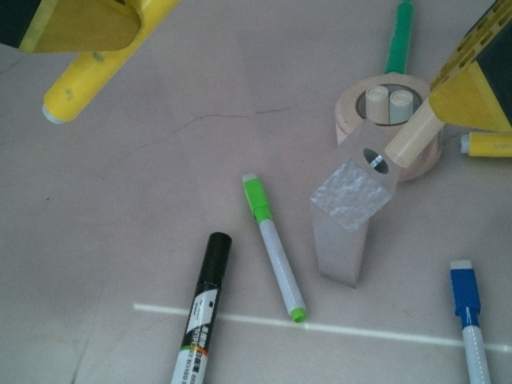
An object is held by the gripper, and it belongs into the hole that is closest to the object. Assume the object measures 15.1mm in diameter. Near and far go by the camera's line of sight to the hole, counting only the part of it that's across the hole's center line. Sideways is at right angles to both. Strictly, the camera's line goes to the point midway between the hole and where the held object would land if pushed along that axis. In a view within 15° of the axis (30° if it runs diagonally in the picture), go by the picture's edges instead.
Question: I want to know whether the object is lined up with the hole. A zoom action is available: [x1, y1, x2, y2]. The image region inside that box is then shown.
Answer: [350, 70, 480, 200]
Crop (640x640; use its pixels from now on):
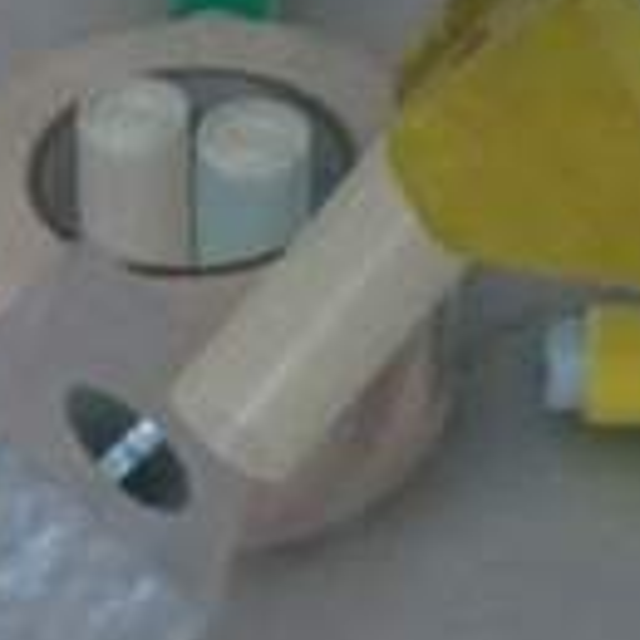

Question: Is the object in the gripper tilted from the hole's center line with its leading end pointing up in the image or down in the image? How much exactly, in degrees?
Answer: down, 7°

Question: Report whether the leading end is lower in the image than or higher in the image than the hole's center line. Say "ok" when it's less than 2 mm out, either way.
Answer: lower

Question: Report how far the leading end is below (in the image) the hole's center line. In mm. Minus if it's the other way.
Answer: 6.0

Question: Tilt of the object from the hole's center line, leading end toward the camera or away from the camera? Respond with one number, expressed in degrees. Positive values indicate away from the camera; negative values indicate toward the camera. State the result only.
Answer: -5

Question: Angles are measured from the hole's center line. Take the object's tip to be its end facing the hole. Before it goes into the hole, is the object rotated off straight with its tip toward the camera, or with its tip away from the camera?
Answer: It's rotated with its tip toward the camera.

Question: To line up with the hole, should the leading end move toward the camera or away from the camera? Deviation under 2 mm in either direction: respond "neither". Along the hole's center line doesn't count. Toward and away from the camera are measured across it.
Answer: toward

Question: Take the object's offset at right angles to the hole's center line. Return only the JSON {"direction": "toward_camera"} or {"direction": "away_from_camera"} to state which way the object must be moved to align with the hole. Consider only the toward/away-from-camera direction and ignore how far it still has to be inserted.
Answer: {"direction": "toward_camera"}
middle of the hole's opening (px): [128, 449]
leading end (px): [228, 434]
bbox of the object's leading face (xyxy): [169, 386, 286, 483]
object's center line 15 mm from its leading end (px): [320, 325]
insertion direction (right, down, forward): [-0.57, 0.61, 0.55]
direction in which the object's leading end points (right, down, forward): [-0.52, 0.72, 0.46]
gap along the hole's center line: 7.7 mm
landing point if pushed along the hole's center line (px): [178, 481]
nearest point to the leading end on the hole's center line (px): [178, 401]
